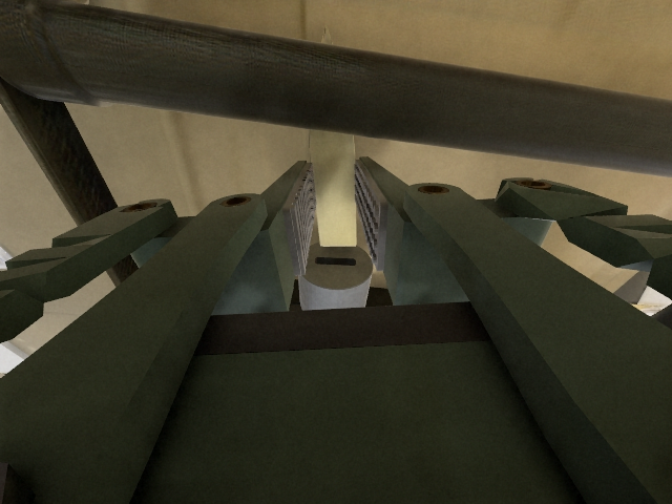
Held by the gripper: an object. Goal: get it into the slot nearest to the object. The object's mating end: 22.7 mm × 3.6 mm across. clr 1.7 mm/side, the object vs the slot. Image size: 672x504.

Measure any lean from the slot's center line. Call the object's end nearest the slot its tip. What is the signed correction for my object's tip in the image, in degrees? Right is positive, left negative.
-7°
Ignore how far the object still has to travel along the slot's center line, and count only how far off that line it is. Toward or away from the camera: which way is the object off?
Away from the camera
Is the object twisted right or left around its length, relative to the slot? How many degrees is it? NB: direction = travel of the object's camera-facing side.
left, 4°
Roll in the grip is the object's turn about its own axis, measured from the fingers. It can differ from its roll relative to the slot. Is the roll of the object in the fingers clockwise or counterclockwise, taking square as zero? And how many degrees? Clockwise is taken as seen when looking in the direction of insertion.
clockwise, 5°
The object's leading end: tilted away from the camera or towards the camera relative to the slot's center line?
towards
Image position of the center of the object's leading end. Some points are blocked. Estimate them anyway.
[338, 245]
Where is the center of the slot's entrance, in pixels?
[335, 261]
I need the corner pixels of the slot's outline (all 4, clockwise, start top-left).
[315, 256], [355, 258], [356, 265], [314, 263]
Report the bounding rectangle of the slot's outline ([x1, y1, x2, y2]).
[314, 256, 356, 265]
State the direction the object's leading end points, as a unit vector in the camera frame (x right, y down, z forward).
[0.06, 0.85, 0.52]
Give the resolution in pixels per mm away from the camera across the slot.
1.0
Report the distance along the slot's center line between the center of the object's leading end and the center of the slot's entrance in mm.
10.5 mm
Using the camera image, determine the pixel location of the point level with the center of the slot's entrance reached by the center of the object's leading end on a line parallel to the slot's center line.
[337, 258]
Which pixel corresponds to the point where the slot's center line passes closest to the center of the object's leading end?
[336, 248]
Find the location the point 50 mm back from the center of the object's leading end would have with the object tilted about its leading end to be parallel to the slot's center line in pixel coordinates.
[344, 162]
